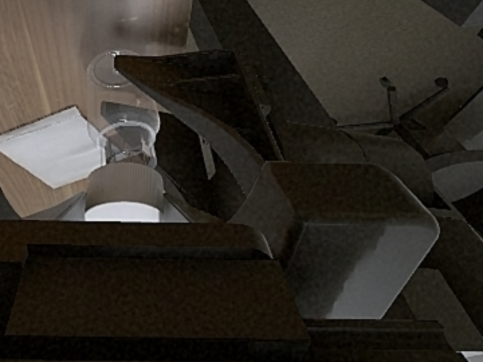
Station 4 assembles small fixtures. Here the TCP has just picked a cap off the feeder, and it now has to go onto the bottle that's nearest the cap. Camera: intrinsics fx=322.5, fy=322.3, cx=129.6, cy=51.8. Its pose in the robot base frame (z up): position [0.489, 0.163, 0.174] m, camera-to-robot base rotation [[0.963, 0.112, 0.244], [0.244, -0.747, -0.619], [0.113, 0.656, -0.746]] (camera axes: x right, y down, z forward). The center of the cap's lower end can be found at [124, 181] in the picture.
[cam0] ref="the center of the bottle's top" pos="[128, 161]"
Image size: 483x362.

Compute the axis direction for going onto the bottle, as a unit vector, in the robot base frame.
[0.00, 0.00, -1.00]
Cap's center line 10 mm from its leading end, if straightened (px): [127, 202]
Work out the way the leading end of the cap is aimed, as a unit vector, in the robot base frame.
[0.11, 0.03, -0.99]
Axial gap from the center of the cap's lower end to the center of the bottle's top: 2.04 cm
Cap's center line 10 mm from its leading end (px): [124, 202]
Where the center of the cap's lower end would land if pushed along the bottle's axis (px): [121, 145]
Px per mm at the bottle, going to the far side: 0.9
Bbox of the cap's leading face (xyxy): [87, 162, 162, 198]
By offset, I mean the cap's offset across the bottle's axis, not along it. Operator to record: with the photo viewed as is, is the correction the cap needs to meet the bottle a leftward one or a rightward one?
Rightward
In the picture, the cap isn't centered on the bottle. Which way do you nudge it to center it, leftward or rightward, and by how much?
Rightward, 3.1 mm
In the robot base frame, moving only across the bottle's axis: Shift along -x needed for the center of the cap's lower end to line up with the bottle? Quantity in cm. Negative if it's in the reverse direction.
-0.80
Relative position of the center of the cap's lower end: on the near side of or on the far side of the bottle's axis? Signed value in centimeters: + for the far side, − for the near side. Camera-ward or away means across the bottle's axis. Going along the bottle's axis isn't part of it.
-1.74
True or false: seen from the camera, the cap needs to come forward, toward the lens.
False
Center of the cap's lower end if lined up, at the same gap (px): [132, 196]
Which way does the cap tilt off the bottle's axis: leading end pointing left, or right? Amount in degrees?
7° right
